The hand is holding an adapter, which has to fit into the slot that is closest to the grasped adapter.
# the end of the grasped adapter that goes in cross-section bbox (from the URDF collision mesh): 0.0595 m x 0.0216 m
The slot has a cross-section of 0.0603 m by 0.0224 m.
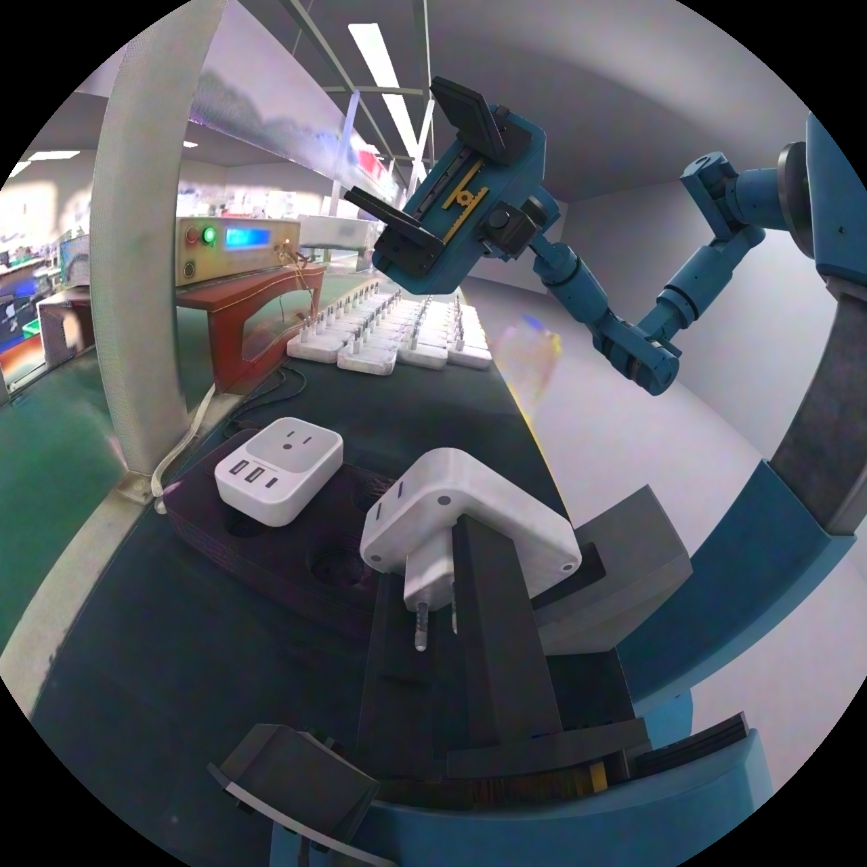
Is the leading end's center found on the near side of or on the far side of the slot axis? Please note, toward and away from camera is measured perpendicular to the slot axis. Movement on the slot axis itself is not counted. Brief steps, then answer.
Leading end at [538, 576], slot at [549, 583]
Gap along the axis ≈ 15.9 mm
Pushed straight in, it lands at [552, 584]
Its miss has a component of 2.9 px to the near side
Scale that way ≈ 1.58 px/mm
Offset = 2.9 / 1.58 = 1.8 mm
=> Near side

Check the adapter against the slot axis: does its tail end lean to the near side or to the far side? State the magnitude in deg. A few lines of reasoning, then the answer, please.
Leading end at [538, 576]
50 mm back along its center line: [461, 539]
If it were straight, that would be at [478, 539]
The difference has a component of 15.8 px to the far side
At about 1.74 px/mm, that's 15.8 / 1.74 = 9.1 mm
Its tail end leans asin(9.1 / 50) = 10° that way, so its leading end points to the near side
=> Far side, 10°

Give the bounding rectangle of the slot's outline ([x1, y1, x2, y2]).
[499, 539, 607, 622]

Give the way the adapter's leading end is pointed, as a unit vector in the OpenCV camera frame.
[0.79, 0.52, 0.33]

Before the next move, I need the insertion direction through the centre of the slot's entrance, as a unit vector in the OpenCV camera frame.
[0.67, 0.56, 0.48]

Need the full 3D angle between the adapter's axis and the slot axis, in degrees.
11°
